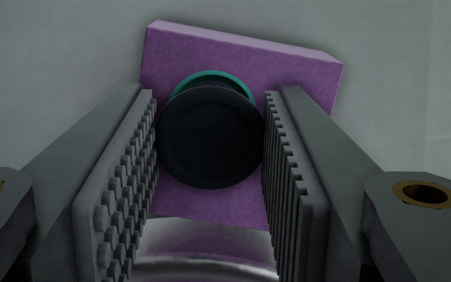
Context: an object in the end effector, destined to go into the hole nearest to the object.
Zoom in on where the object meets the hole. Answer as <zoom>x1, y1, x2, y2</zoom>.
<zoom>140, 20, 300, 180</zoom>
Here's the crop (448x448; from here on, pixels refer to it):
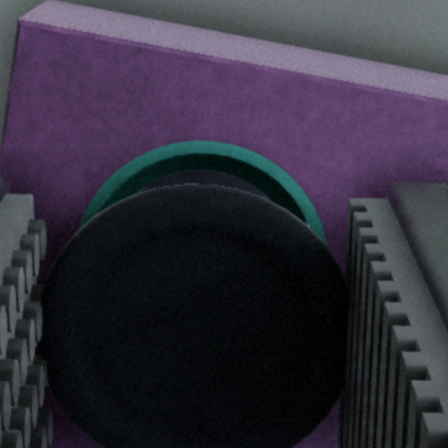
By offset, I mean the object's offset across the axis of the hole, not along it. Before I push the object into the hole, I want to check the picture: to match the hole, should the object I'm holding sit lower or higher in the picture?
lower
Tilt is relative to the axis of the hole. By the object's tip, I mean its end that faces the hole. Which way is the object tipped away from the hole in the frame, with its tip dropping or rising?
rising
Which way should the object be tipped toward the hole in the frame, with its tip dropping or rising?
dropping
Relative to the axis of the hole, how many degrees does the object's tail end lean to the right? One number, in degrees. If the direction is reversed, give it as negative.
-1.4
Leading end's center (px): (201, 255)
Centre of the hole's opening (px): (201, 267)
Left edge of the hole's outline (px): (85, 268)
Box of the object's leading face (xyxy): [108, 167, 294, 337]
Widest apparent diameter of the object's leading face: 186 px
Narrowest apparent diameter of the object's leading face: 169 px
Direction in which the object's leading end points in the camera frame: [0.00, -0.45, 0.89]
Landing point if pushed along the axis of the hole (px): (201, 249)
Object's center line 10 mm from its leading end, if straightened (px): (201, 285)
